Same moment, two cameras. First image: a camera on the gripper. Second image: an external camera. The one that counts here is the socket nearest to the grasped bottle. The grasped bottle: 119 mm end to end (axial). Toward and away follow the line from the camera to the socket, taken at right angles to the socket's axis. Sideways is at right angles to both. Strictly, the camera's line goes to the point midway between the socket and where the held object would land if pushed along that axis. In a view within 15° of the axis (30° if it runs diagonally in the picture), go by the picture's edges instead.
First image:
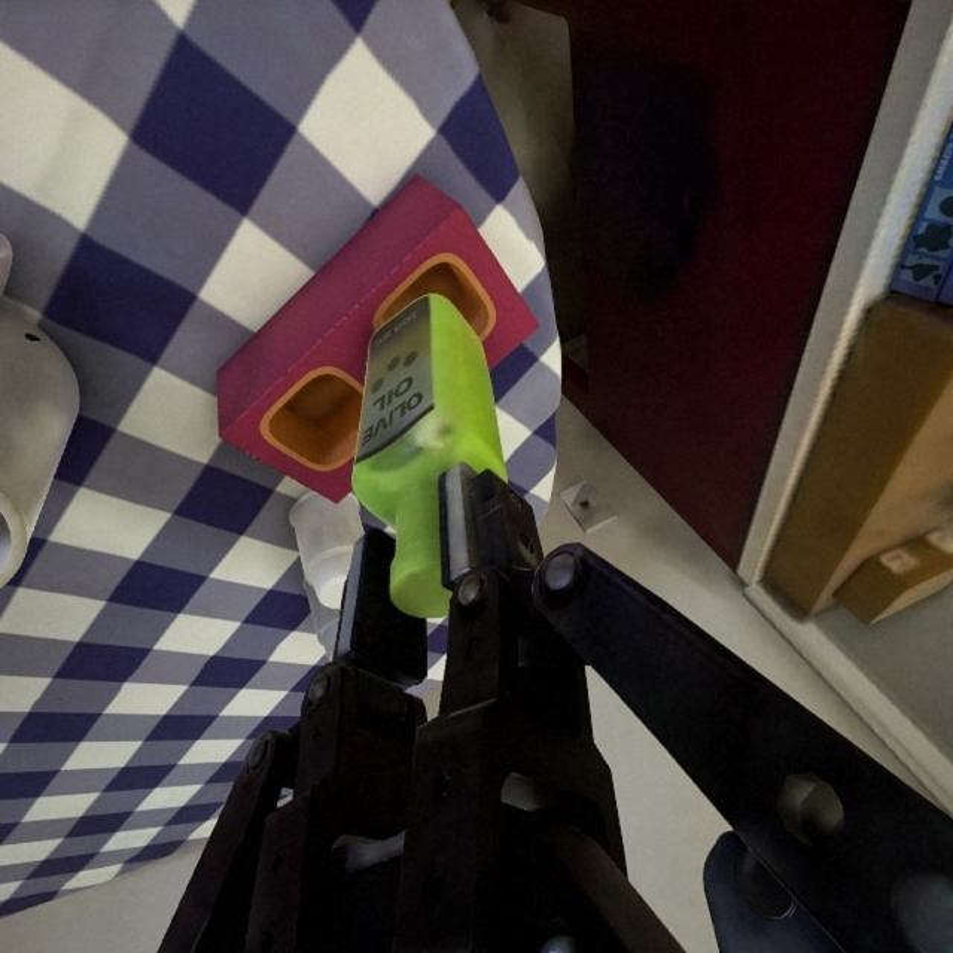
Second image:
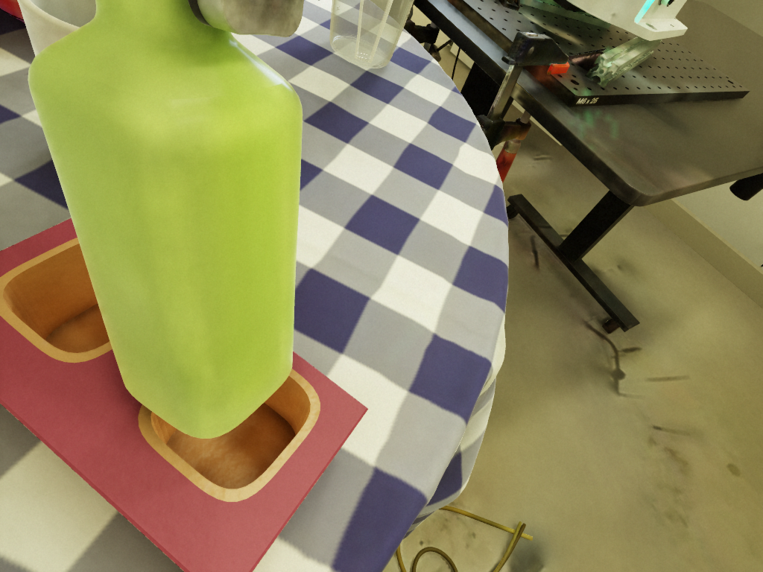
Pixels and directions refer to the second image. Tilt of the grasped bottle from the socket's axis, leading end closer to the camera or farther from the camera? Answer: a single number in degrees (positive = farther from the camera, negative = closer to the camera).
-15
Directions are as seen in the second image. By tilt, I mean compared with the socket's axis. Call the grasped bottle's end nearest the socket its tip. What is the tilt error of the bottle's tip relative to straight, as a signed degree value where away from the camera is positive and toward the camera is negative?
-15°
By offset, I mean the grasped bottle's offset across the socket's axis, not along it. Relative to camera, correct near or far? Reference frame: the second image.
Near
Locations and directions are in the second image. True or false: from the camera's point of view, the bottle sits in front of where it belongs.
False
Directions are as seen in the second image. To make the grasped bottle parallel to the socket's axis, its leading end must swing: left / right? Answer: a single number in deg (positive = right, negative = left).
-3
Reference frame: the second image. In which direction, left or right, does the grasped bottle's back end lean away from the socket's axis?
Left
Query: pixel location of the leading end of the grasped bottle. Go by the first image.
(427, 347)
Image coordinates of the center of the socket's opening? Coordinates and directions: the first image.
(437, 321)
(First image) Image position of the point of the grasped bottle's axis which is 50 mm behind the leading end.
(434, 420)
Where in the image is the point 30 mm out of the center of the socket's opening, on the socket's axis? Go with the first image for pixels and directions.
(462, 353)
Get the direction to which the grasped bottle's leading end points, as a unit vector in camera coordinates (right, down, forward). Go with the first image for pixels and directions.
[-0.12, -0.68, 0.72]
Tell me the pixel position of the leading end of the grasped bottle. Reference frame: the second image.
(213, 373)
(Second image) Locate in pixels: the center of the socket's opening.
(235, 408)
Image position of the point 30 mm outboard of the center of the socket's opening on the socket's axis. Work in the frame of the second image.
(237, 368)
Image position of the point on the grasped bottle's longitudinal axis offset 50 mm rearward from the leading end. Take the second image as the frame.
(196, 236)
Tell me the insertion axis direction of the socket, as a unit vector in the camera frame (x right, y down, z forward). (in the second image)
[-0.28, 0.59, 0.76]
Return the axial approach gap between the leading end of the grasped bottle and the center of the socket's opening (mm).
11.3 mm
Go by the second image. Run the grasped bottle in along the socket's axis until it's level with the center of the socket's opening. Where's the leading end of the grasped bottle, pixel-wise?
(214, 388)
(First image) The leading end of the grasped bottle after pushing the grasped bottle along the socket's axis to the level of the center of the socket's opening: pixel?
(419, 335)
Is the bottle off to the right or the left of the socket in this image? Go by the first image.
The left
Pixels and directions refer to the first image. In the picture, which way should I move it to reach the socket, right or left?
right
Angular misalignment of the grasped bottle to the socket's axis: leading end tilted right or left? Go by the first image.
Right
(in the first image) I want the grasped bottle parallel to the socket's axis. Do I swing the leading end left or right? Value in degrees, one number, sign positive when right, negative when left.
-13
